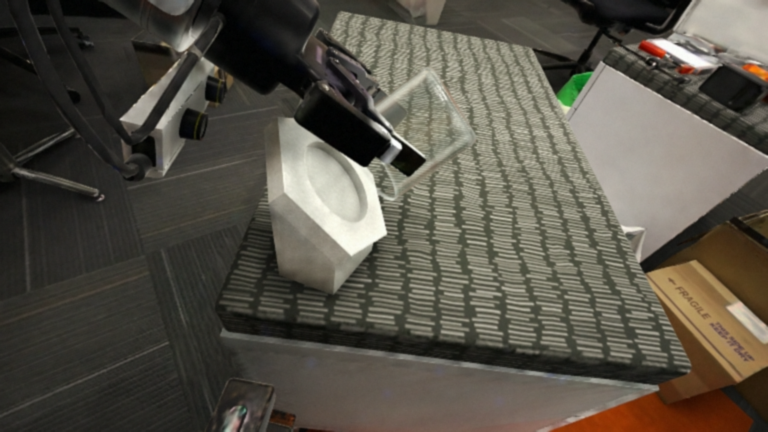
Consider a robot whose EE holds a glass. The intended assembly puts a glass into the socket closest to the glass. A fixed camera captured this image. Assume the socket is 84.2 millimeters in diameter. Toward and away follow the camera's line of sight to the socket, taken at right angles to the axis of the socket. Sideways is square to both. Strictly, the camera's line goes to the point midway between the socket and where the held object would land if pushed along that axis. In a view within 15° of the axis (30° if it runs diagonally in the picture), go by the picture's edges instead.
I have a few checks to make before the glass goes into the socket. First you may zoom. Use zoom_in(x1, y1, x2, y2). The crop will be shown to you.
zoom_in(240, 70, 480, 310)
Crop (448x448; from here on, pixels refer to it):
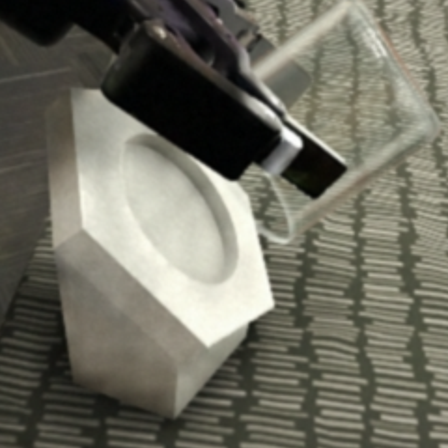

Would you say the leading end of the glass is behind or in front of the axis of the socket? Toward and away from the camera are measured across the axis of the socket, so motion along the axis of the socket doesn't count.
behind

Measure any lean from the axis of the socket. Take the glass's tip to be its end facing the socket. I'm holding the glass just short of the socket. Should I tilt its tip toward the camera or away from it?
Away from the camera.

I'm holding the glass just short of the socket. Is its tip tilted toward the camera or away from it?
Toward the camera.

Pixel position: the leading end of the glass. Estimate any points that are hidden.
(242, 175)

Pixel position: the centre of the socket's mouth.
(183, 207)

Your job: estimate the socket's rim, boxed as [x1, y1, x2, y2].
[119, 133, 238, 284]

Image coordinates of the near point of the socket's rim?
(143, 233)

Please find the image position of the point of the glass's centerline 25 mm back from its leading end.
(282, 146)

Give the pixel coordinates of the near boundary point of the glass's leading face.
(220, 189)

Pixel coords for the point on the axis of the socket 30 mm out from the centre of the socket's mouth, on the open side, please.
(229, 177)

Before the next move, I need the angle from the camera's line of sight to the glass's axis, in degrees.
74

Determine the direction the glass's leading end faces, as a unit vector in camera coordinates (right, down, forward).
[-0.79, 0.51, 0.33]

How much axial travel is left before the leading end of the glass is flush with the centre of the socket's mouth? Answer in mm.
30 mm

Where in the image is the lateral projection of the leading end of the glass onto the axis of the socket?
(229, 177)

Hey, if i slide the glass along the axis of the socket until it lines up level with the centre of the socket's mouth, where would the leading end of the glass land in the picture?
(197, 204)

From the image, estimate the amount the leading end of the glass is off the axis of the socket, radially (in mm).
14
